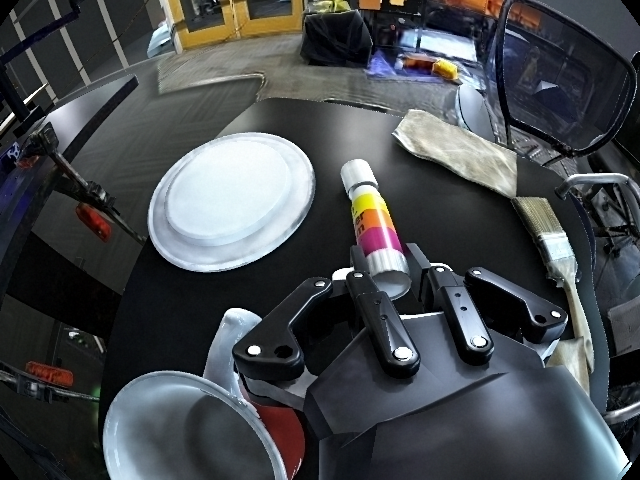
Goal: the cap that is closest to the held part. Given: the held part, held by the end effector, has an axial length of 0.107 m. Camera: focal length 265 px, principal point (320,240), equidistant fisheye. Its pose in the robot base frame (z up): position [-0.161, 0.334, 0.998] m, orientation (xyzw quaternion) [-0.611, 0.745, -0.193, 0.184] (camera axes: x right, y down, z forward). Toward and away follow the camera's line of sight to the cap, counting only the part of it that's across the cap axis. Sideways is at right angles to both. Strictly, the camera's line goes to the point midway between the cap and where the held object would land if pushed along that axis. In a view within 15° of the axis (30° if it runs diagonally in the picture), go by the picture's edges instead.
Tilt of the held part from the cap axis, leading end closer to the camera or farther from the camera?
farther
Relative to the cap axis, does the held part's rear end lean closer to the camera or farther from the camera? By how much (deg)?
22° closer
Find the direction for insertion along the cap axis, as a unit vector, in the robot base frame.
[1.00, 0.00, 0.00]
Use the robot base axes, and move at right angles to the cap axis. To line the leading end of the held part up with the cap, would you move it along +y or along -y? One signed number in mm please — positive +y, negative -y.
-0.7
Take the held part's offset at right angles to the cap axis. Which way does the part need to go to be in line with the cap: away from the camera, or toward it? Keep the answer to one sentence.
It needs to go away from the camera.
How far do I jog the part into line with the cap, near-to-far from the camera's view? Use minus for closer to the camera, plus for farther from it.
+3.0 mm
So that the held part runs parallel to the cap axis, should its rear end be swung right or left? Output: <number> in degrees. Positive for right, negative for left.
2
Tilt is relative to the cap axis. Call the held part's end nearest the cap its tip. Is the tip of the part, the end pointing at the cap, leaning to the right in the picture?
Yes
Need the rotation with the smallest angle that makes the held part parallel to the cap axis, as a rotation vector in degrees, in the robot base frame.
[0, -20, 9]
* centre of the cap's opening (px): (363,191)
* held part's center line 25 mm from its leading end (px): (369,211)
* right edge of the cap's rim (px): (377,186)
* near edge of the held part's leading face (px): (361,185)
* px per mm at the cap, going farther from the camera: 0.7
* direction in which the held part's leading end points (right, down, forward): [0.00, -0.63, 0.77]
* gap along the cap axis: 8.2 mm
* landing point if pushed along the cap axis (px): (362,189)
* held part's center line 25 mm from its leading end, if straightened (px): (373,218)
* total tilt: 22°
